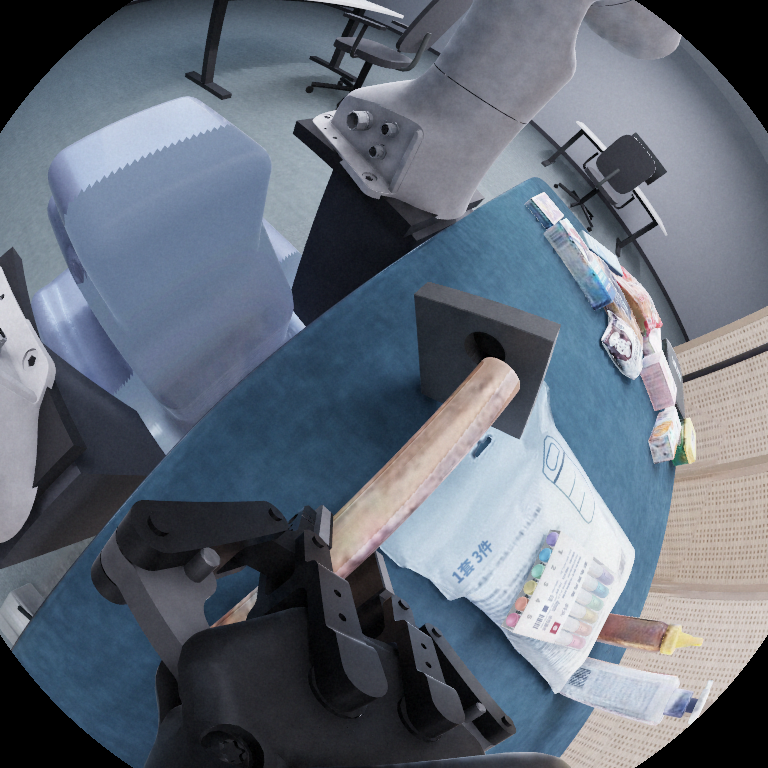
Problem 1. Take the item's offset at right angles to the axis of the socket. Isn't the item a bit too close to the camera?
Yes
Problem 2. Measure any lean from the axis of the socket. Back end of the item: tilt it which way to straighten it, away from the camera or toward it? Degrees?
Toward the camera, 15.3°
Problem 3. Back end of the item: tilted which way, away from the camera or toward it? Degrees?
Away from the camera, 15.3°
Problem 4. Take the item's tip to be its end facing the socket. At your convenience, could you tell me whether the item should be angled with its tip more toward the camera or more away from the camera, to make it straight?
Away
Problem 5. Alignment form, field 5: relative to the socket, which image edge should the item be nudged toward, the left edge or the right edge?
Left edge
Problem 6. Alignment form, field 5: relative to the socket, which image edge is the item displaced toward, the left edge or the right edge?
Right edge
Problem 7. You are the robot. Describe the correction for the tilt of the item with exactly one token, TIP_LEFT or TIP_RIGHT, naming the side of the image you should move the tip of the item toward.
TIP_LEFT
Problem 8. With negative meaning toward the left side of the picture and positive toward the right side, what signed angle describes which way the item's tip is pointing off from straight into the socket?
+6.6°
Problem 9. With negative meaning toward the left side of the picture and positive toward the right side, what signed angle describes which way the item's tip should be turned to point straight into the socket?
-6.6°
